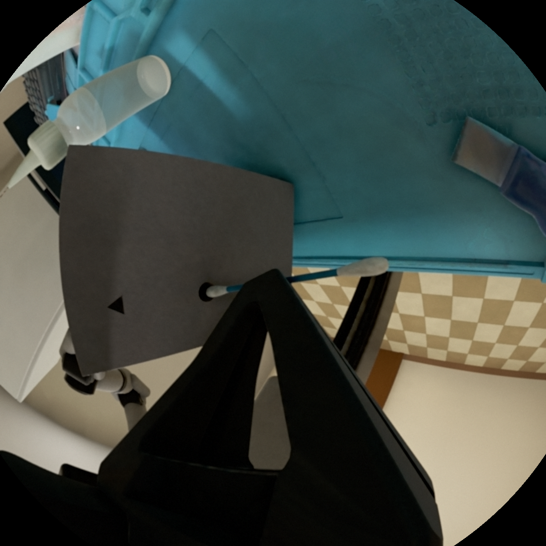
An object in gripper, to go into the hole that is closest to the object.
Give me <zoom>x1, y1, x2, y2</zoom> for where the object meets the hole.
<zoom>170, 260, 270, 360</zoom>
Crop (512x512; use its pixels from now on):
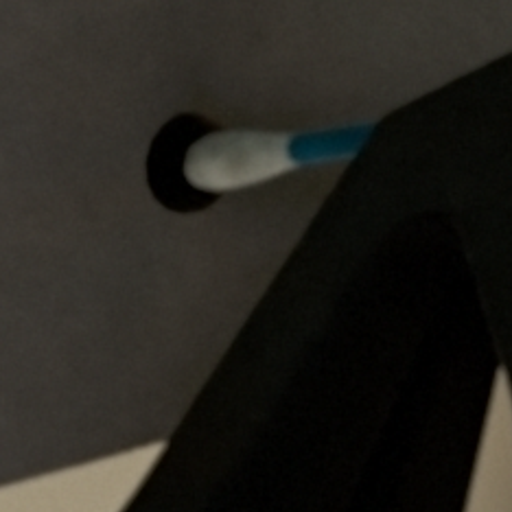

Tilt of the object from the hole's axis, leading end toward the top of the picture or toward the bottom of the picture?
Down

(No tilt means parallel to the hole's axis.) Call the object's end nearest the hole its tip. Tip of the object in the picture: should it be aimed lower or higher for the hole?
higher
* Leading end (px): [194, 165]
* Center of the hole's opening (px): [190, 164]
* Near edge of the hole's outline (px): [148, 148]
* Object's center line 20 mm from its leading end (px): [344, 142]
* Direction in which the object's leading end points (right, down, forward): [-0.78, 0.15, 0.61]
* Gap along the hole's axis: 0.0003 m
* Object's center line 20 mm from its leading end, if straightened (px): [327, 212]
